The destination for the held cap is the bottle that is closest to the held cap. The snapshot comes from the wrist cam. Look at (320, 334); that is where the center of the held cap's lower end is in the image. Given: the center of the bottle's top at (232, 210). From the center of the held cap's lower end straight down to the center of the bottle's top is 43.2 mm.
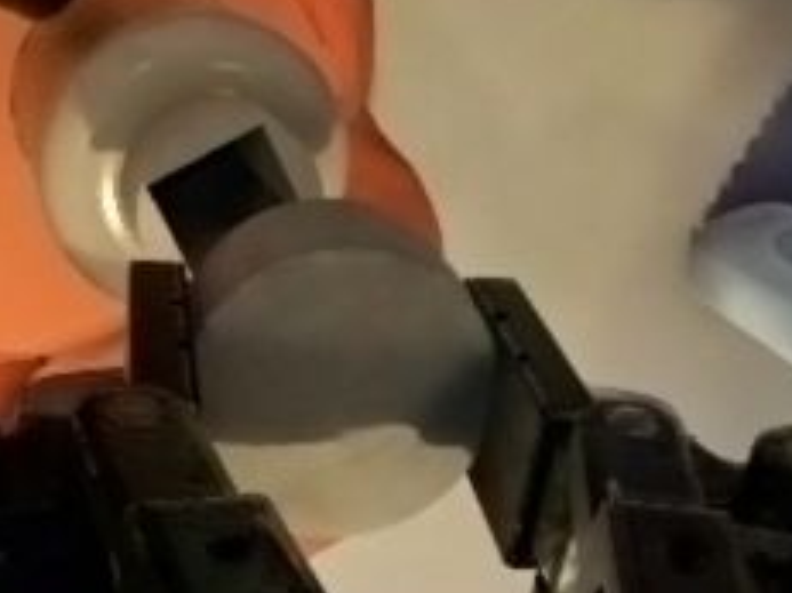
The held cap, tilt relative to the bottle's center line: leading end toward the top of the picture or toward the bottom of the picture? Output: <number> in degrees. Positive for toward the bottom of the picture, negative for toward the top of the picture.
-3.1
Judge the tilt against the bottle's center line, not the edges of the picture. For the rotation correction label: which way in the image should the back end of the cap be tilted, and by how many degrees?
Right, 9.9°
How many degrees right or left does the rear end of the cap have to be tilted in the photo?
9.9° right.
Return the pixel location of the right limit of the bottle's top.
(325, 206)
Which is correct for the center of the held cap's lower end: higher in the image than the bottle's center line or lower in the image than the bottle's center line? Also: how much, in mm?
Lower, 3.9 mm
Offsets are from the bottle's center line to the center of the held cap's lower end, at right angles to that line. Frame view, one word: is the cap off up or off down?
down
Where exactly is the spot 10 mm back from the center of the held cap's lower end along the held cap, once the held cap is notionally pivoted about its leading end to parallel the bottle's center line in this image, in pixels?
(344, 365)
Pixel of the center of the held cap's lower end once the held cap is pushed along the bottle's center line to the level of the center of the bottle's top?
(239, 233)
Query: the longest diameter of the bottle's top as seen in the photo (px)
194 px
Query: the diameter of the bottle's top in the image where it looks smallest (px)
178 px
